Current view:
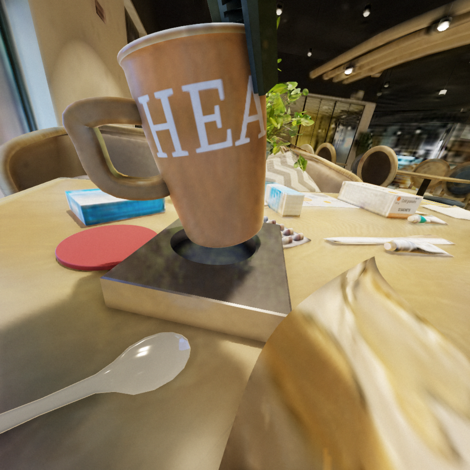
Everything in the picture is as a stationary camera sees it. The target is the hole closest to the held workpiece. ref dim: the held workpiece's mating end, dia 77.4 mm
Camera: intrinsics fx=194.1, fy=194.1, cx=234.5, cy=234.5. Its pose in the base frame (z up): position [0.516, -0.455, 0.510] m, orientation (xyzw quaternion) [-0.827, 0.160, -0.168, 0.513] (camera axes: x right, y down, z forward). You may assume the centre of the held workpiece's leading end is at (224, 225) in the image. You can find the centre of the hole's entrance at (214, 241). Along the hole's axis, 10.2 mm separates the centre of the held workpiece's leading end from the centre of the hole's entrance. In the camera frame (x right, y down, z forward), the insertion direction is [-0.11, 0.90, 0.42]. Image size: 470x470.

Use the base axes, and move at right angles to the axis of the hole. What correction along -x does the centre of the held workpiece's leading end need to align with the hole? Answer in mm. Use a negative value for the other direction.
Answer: 14.2
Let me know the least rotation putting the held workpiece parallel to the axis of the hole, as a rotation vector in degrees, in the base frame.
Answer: [-2, 16, 0]
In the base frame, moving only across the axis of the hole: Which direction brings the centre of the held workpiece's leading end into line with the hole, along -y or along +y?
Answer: -y
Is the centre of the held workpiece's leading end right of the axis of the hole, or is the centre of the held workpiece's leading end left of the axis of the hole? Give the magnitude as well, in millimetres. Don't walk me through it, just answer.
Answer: right, 8.6 mm
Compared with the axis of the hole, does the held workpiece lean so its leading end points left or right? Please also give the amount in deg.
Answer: right, 14 degrees
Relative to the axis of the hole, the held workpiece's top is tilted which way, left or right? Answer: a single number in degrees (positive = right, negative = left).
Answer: -14
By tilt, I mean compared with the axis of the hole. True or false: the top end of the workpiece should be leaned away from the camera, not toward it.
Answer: True
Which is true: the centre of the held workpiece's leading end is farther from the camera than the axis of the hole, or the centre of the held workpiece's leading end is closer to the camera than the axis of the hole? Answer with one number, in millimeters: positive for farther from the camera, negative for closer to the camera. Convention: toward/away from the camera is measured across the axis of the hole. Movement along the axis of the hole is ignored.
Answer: 15.6
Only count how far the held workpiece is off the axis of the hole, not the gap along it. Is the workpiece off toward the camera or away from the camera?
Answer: away from the camera
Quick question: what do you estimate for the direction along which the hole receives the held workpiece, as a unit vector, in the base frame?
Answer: [0.00, 0.00, -1.00]
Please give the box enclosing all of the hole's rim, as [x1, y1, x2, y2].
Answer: [170, 224, 256, 264]
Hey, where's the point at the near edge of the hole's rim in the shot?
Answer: (211, 264)
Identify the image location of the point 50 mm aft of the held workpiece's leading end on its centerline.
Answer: (215, 174)
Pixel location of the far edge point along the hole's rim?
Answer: (216, 225)
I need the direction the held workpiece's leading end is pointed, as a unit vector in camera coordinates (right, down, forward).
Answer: [0.13, 0.83, 0.55]
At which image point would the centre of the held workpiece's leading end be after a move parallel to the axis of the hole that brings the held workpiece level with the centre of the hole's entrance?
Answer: (224, 234)
